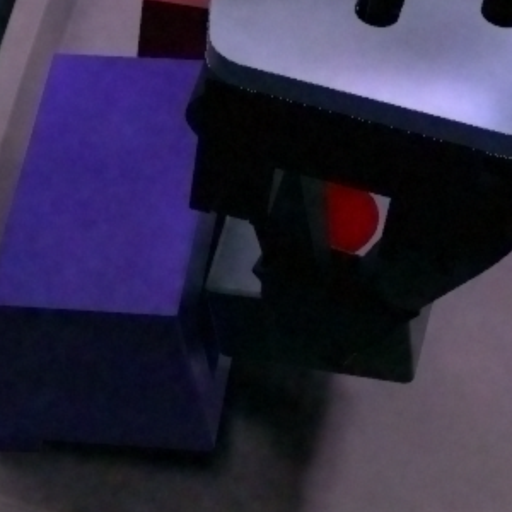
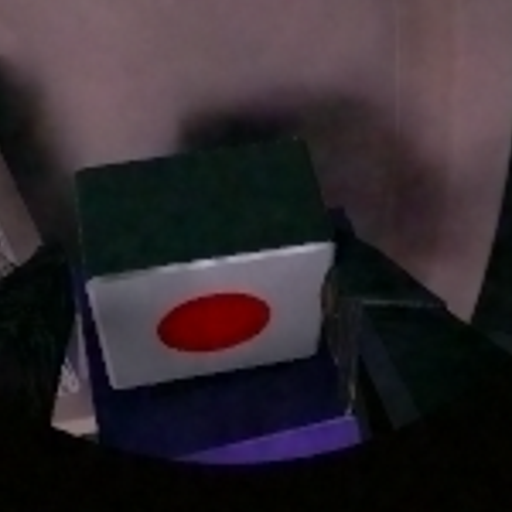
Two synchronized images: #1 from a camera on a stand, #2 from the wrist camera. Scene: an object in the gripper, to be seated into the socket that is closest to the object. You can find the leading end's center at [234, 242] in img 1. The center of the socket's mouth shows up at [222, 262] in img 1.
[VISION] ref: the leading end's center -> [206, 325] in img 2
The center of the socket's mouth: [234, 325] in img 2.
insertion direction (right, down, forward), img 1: [-0.99, -0.06, 0.10]

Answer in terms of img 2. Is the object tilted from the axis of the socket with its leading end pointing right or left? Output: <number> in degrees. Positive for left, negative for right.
4

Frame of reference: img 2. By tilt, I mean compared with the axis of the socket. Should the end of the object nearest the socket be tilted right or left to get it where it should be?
right
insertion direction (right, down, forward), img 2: [0.08, 0.53, 0.84]
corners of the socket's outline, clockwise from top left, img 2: [123, 299], [319, 254], [352, 351], [142, 402]

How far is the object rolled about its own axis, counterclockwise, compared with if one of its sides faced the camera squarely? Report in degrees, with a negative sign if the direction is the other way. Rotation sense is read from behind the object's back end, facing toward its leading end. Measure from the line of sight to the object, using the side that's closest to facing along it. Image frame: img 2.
5
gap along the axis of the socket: 1.3 mm
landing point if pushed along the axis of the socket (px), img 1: [227, 242]
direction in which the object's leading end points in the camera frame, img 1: [-0.98, -0.12, 0.14]

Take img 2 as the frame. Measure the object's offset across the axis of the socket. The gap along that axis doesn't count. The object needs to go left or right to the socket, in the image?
Right
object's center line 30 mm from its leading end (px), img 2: [198, 230]

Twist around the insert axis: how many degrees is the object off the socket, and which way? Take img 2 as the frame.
2°, clockwise

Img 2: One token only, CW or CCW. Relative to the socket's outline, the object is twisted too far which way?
CW
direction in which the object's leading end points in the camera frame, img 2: [0.01, 0.55, 0.84]
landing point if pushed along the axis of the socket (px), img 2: [207, 329]
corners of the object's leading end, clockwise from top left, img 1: [251, 129], [263, 200], [217, 356], [202, 289]
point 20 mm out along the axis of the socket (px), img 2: [224, 266]

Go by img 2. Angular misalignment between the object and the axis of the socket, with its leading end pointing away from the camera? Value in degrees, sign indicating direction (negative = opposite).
0
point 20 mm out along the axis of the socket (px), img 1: [332, 269]
